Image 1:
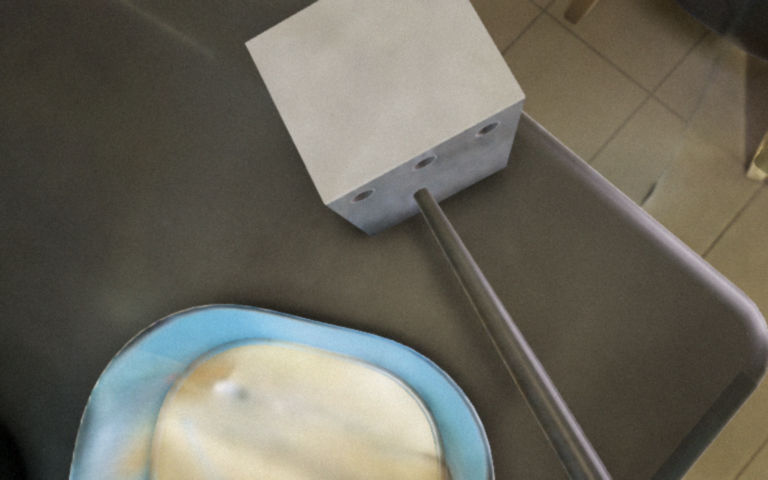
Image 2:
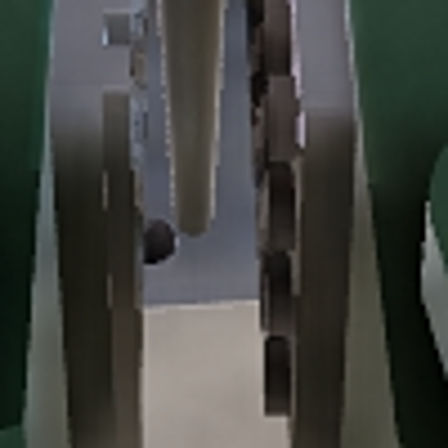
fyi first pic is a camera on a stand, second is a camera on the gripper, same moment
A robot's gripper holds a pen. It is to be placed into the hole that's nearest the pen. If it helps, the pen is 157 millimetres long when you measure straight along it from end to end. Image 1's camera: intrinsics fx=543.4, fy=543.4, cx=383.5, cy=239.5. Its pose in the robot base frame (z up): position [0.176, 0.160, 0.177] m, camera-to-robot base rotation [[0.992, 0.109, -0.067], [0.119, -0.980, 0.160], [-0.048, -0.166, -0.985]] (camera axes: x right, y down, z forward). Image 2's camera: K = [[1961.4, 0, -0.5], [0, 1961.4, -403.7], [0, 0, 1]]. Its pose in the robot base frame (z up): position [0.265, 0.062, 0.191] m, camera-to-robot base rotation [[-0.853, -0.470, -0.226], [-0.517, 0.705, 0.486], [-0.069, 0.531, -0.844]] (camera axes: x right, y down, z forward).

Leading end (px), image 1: [418, 189]
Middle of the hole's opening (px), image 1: [424, 163]
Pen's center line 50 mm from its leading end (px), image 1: [539, 392]
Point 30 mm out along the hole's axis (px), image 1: [485, 277]
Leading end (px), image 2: [193, 222]
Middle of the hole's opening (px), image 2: [148, 240]
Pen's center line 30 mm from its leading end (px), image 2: [191, 48]
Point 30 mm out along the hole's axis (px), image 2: [149, 27]
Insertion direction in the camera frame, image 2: [0.04, 0.85, 0.53]
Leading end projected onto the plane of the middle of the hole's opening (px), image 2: [192, 259]
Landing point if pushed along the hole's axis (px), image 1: [407, 168]

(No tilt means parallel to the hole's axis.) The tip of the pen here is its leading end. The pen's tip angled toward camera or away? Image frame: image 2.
away

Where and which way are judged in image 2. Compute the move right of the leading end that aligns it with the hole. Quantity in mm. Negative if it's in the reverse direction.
-4.5

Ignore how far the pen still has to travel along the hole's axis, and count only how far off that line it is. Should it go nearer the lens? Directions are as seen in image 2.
No

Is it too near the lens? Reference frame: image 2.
Yes

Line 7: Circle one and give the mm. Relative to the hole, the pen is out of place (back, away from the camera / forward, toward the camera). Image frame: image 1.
Forward, toward the camera, 2.9 mm

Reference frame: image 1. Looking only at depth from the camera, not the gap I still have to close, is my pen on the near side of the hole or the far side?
It's on the near side.
